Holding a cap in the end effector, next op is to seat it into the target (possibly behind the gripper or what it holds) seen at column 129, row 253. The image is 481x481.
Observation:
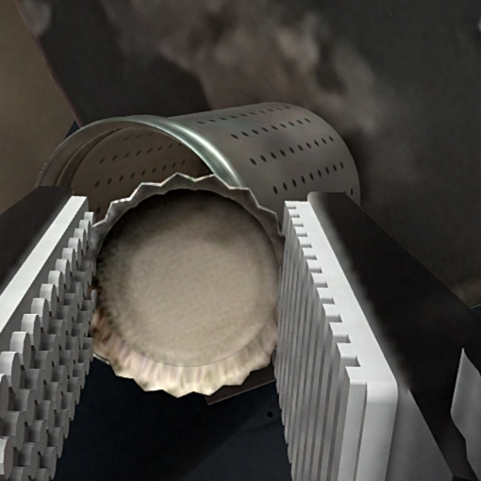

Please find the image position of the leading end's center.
(186, 278)
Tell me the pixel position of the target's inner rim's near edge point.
(232, 205)
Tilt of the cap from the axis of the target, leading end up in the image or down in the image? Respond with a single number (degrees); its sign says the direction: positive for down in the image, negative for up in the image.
-13
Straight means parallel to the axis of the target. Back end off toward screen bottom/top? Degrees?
Toward screen bottom, 13°
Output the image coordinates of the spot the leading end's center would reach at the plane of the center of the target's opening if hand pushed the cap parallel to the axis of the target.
(205, 269)
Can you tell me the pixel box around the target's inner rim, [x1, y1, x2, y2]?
[31, 122, 243, 371]
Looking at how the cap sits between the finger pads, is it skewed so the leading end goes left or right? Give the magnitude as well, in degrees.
0 degrees
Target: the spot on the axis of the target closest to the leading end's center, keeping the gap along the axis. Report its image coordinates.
(108, 261)
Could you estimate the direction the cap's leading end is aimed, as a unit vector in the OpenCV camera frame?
[0.07, -0.40, 0.91]
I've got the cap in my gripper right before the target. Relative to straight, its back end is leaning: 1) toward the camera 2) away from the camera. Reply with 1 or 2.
1
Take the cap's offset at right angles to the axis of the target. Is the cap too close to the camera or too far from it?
Too close
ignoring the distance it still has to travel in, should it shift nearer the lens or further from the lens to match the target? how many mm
further from the lens, 10.8 mm
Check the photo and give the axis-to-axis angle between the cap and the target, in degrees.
28 degrees
